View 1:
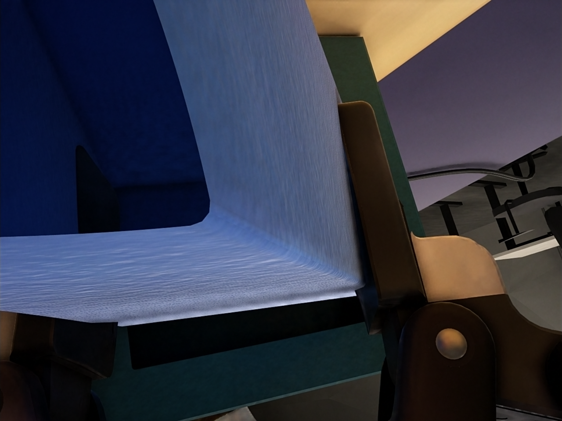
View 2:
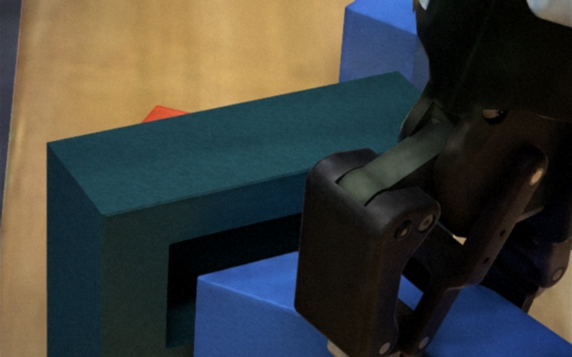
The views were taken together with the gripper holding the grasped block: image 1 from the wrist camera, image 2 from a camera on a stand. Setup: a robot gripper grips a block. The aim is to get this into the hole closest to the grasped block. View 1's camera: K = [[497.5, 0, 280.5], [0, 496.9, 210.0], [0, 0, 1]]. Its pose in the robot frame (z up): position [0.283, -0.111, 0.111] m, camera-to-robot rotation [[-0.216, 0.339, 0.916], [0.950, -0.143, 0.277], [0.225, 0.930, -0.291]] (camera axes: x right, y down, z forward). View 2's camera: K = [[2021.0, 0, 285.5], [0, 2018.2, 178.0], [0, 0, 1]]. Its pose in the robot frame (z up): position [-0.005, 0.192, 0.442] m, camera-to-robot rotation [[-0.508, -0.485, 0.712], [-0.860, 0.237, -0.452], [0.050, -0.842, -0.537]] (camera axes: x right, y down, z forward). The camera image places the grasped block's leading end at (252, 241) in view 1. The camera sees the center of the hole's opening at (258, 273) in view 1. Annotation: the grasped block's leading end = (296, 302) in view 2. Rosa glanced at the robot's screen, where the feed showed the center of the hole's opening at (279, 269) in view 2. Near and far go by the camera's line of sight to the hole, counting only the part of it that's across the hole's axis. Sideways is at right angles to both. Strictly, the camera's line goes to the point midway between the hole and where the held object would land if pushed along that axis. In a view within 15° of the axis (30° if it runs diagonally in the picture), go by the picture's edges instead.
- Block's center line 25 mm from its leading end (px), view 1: (268, 222)
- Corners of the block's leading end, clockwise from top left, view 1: (110, 187), (365, 170), (386, 292), (119, 327)
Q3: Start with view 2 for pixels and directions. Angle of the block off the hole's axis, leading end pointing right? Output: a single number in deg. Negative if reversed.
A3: -8
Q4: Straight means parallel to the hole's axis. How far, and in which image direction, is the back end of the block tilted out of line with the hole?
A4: 8° to the right
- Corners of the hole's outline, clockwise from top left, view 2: (169, 243), (392, 191), (381, 294), (165, 349)
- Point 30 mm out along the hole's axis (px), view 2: (325, 323)
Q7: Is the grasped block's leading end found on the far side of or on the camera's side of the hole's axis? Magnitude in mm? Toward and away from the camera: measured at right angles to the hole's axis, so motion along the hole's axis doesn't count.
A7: 7.4 mm to the far side
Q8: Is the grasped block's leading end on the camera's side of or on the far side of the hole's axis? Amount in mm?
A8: 7.4 mm to the far side
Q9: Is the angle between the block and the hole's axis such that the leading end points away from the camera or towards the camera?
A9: Away
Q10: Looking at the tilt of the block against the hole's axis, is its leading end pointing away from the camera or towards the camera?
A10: Away
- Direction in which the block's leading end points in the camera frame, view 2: [-0.55, -0.39, 0.74]
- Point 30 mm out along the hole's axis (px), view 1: (287, 244)
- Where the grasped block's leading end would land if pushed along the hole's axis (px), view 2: (284, 288)
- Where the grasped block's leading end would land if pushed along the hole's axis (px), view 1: (246, 249)
